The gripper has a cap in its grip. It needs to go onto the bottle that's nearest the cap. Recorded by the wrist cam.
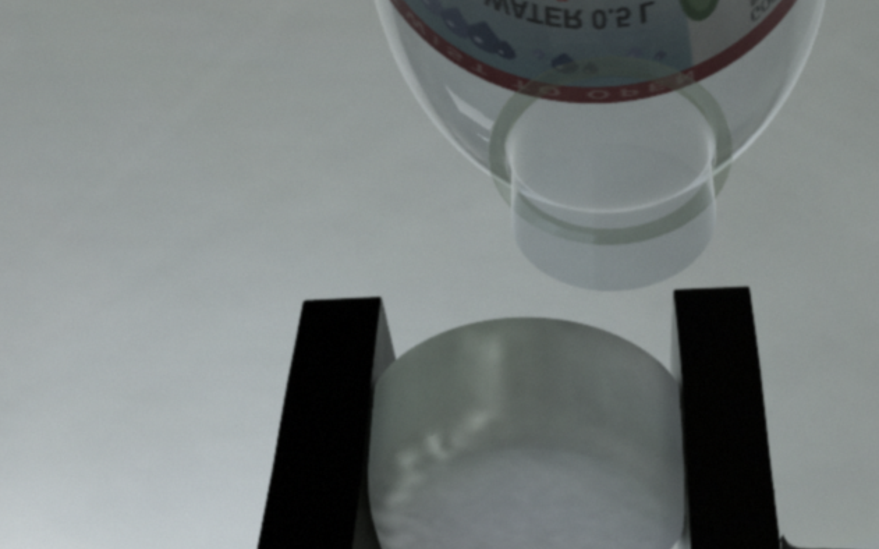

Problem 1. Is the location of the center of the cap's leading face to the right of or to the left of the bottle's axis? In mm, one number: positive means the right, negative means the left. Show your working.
Leading end at (528, 420), bottle at (613, 221)
Gap along the axis ≈ 32.0 mm
Pushed straight on, it lands at (531, 176)
Its miss has a component of 81.9 px to the left
Scale that way ≈ 9.36 px/mm
Offset = 81.9 / 9.36 = 8.8 mm
Final answer: -8.8

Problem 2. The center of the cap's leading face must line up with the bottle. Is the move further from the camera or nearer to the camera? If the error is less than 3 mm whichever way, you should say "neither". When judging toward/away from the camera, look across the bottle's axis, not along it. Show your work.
Leading end at (528, 420), bottle at (613, 221)
Gap along the axis ≈ 32.0 mm
Pushed straight on, it lands at (531, 176)
Its miss has a component of 45.9 px nearer to the camera
Scale that way ≈ 6.85 px/mm
Offset = 45.9 / 6.85 = 6.7 mm
Final answer: Further

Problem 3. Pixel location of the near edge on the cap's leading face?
(521, 312)

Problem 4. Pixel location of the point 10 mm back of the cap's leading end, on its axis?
(527, 513)

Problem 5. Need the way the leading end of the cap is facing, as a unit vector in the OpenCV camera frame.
[-0.04, -0.76, 0.65]
